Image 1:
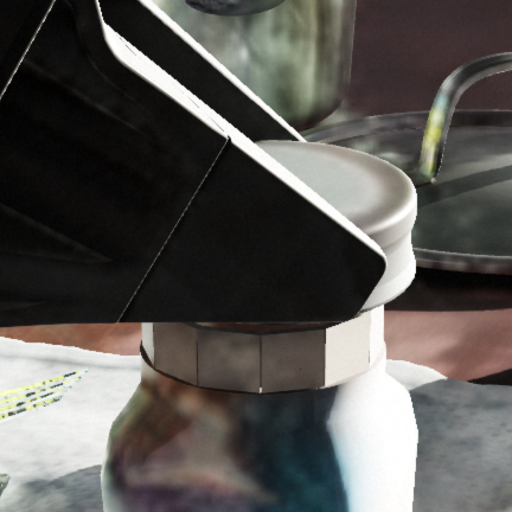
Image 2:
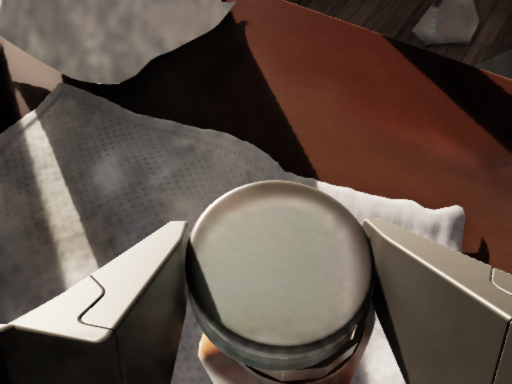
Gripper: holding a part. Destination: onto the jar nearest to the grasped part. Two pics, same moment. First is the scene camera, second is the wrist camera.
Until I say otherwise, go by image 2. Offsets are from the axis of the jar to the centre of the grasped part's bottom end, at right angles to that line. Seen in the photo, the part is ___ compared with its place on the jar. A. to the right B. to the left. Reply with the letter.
B
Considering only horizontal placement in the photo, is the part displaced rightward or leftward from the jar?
It's displaced leftward.
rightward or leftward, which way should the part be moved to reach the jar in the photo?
rightward
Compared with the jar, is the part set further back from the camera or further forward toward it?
Further back
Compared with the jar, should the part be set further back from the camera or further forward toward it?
Further forward
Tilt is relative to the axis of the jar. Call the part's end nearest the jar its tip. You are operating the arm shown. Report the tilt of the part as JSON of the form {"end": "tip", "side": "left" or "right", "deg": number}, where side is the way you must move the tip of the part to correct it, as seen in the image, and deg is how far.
{"end": "tip", "side": "right", "deg": 4}
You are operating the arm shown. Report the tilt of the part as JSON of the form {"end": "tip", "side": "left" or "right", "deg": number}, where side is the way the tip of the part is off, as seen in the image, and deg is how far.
{"end": "tip", "side": "left", "deg": 4}
